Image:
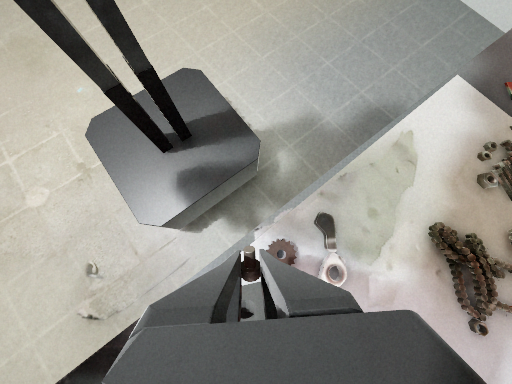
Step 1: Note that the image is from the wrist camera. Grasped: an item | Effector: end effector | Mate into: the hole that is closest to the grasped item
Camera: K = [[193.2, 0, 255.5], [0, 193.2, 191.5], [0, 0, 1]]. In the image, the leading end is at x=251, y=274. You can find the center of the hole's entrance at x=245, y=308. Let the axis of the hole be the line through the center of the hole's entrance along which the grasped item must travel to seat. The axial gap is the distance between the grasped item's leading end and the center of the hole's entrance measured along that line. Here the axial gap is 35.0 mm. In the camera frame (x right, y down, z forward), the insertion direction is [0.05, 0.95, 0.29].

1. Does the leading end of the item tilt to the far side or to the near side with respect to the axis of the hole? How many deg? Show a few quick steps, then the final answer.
Leading end at x=251, y=274
10 mm back along its center line: x=250, y=261
If it were straight, that would be at x=250, y=260
The difference has a component of 0.8 px to the near side
At about 1.03 px/mm, that's 0.8 / 1.03 = 0.8 mm
Its back end leans asin(0.8 / 10) = 5° that way, so its leading end points to the far side
=> 5° to the far side
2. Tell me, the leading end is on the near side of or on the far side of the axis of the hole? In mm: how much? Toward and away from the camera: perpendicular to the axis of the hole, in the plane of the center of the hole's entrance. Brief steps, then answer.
Leading end at x=251, y=274, hole at x=245, y=308
Gap along the axis ≈ 35.0 mm
Pushed straight in, it lands at x=253, y=316
Its miss has a component of 8.8 px to the near side
Scale that way ≈ 1.26 px/mm
Offset = 8.8 / 1.26 = 7.0 mm
=> 7.0 mm to the near side
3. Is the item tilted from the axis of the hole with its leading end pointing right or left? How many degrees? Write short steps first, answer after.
Leading end at x=251, y=274
10 mm back along its center line: x=250, y=261
If it were straight, that would be at x=250, y=260
The difference has a component of 0.1 px left
At about 1.62 px/mm, that's 0.1 / 1.62 = 0.1 mm
Its back end leans asin(0.1 / 10) = 1° that way, so its leading end points right
=> 1° right
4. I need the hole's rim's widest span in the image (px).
22
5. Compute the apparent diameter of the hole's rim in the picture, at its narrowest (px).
19
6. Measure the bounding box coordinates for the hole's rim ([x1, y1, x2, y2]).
[234, 299, 256, 318]
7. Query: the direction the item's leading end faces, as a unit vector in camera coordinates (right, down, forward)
[0.04, 0.93, 0.37]
